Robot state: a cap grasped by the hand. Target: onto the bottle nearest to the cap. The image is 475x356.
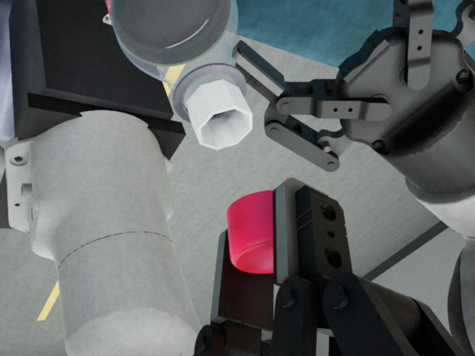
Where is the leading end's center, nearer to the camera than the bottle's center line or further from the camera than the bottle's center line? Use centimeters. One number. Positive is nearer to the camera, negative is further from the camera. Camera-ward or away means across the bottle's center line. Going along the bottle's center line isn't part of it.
-1.0
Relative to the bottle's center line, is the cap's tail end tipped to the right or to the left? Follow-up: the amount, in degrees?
Left, 13.6°
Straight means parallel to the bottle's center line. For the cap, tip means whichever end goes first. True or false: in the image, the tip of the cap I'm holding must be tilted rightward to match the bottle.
False
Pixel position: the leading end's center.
x=266, y=211
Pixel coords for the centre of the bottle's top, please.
x=225, y=129
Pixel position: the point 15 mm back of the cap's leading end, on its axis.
x=272, y=248
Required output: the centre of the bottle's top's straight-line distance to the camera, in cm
16.6 cm
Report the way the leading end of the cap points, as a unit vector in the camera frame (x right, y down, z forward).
[-0.10, -0.83, 0.55]
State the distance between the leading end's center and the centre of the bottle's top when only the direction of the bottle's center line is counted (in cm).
3.6 cm
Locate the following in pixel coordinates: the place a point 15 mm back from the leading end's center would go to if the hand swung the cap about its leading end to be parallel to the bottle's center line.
x=281, y=245
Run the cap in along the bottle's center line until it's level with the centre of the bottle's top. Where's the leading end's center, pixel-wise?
x=234, y=141
